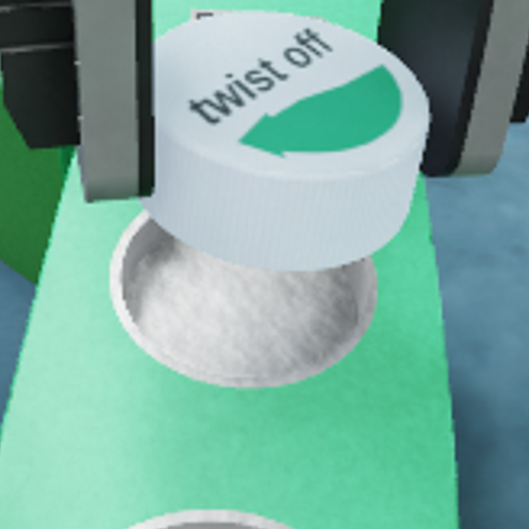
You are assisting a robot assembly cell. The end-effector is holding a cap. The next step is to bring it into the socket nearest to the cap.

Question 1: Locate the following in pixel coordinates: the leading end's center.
[271, 169]
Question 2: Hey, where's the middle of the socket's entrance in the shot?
[244, 273]
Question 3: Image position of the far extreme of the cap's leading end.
[276, 91]
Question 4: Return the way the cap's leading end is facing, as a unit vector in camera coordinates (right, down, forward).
[-0.02, 0.65, 0.76]
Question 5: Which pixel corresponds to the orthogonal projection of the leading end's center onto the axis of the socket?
[254, 150]
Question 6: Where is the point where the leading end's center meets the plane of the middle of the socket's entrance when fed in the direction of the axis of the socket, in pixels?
[258, 291]
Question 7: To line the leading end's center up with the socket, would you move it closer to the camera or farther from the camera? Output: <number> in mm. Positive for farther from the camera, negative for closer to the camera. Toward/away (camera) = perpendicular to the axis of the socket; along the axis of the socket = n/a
3.0
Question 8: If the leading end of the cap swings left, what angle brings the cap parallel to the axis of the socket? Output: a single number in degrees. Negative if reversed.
-3
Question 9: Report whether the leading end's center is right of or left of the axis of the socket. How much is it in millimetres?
Right, 2.1 mm
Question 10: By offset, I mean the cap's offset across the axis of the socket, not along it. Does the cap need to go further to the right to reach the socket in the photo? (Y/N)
N
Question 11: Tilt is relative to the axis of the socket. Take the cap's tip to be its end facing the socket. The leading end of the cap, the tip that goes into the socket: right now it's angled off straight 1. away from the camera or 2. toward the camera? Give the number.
2
